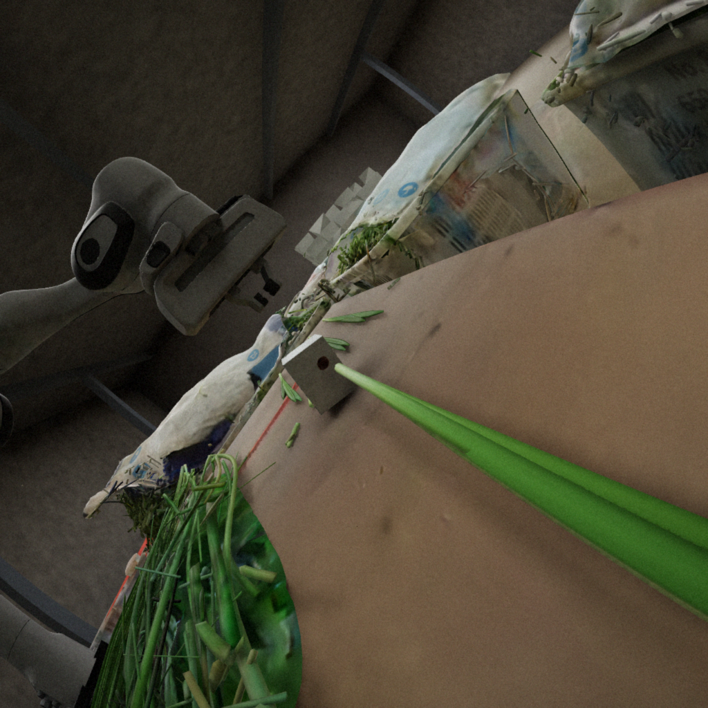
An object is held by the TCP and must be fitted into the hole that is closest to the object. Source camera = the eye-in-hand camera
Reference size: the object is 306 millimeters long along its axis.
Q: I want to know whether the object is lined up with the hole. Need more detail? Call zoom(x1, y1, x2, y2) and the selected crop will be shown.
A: zoom(290, 320, 390, 420)
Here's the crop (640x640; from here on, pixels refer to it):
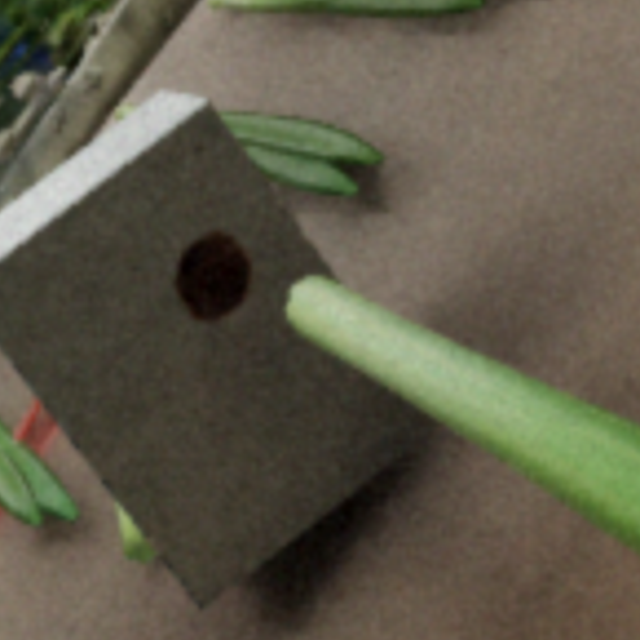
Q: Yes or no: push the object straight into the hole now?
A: No. Shift the object 5.6 mm to the left and 0.8 mm toward the top of the picture. Then slide it straight in.
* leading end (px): (309, 304)
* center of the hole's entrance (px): (213, 277)
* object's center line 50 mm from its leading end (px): (488, 406)
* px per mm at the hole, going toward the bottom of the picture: 12.2
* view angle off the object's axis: 13 degrees
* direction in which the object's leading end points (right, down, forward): [-0.24, -0.08, 0.97]
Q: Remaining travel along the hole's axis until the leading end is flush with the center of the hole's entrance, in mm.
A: Unclear from nearly end-on: probably 6 to 25 mm. A side view would help.
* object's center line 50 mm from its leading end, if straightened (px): (472, 406)
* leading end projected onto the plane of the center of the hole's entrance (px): (280, 285)
